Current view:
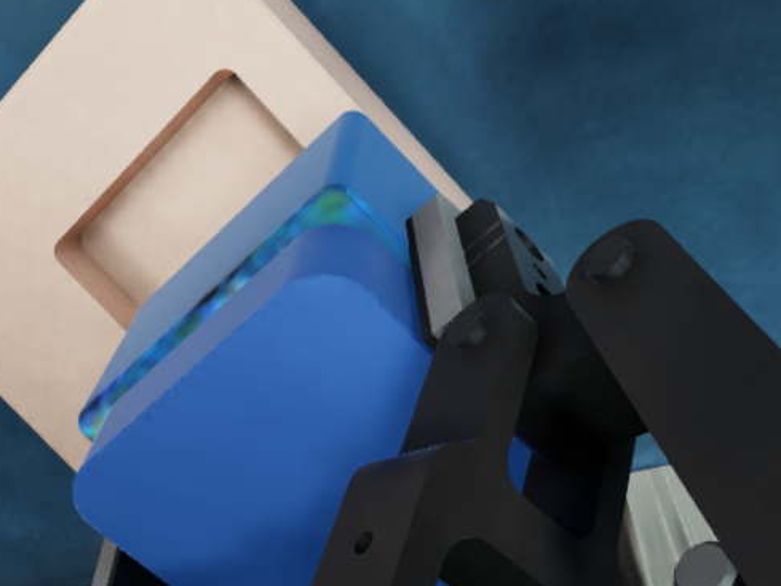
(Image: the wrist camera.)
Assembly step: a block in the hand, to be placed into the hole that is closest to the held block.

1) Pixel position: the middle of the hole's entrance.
(228, 262)
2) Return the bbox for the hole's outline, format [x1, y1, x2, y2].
[48, 61, 420, 439]
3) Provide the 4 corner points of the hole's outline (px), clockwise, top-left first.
(225, 61), (420, 273), (230, 439), (48, 251)
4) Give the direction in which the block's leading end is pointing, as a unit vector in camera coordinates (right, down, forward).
[0.08, -0.48, 0.88]
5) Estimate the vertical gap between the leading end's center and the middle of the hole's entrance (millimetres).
28.5 mm
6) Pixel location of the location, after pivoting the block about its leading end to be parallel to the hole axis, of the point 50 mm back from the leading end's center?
(298, 410)
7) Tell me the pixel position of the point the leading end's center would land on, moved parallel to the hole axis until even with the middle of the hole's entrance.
(369, 288)
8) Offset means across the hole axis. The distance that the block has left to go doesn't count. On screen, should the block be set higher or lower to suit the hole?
higher
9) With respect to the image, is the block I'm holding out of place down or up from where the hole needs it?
down
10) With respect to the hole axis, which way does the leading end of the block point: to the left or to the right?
Left
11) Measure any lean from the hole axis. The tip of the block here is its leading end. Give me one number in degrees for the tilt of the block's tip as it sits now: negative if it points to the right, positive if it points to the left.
+6°
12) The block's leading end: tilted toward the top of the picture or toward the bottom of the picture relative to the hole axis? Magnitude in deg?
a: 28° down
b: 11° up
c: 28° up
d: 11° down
b
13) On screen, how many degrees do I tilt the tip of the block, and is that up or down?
11°, down
